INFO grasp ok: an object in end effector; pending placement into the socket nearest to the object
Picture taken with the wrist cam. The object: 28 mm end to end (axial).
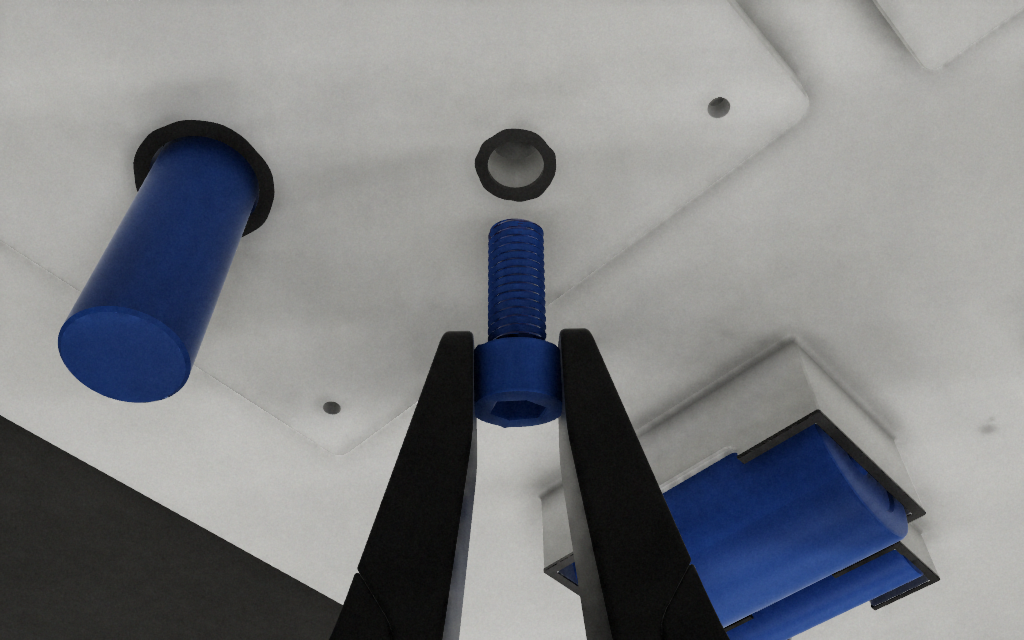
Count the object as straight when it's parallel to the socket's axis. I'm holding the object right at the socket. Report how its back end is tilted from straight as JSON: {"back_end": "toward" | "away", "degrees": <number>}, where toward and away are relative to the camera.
{"back_end": "away", "degrees": 23}

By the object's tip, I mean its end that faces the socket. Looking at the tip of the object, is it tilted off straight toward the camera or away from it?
Toward

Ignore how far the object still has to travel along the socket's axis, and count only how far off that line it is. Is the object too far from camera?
Yes
